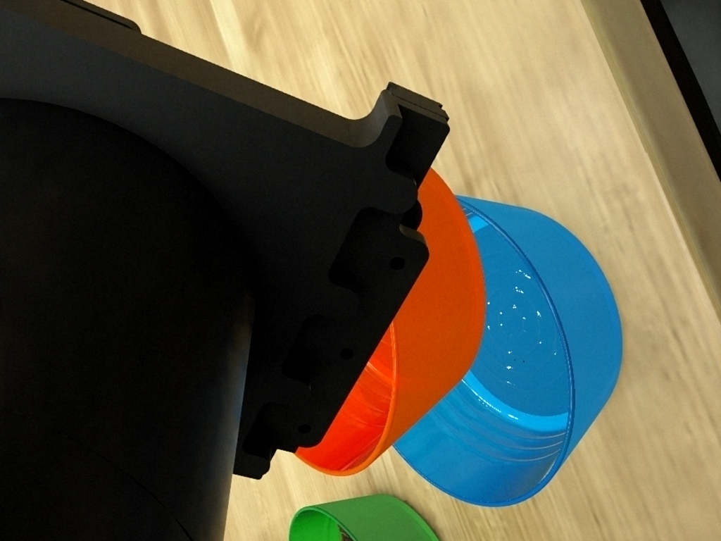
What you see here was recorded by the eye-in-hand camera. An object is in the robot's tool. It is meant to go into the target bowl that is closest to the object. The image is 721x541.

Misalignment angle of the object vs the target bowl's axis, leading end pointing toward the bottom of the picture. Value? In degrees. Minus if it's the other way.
-1
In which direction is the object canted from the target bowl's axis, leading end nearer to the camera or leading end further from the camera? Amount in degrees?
1° nearer
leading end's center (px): (394, 272)
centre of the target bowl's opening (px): (434, 350)
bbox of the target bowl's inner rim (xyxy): [344, 197, 566, 503]
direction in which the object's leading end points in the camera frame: [0.80, -0.22, 0.56]
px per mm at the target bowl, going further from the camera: 1.7
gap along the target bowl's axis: 4 mm
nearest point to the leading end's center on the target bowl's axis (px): (425, 353)
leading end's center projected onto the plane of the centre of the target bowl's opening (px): (402, 270)
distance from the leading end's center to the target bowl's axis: 32 mm
